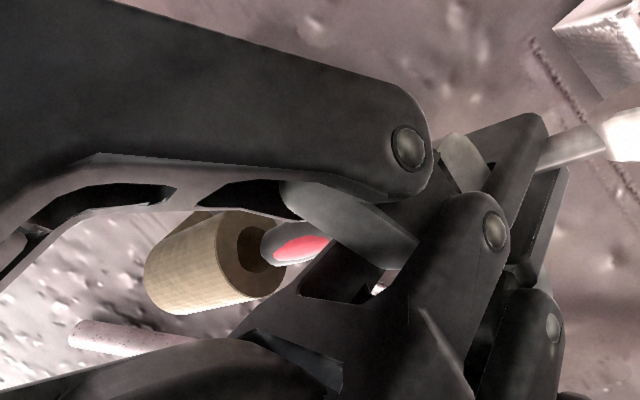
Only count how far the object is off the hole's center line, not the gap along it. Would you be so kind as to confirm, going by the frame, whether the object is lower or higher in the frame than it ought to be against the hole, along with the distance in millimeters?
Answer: Lower, 2.3 mm
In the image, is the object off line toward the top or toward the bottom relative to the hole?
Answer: Toward the bottom
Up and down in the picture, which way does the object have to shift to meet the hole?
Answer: Up
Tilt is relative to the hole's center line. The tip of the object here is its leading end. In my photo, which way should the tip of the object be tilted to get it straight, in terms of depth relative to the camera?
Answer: Toward the camera
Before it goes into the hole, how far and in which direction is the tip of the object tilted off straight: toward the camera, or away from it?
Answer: 12° away from the camera
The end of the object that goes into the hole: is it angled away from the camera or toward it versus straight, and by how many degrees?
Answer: Away from the camera, 12°
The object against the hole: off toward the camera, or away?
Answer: away
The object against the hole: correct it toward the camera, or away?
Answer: toward the camera
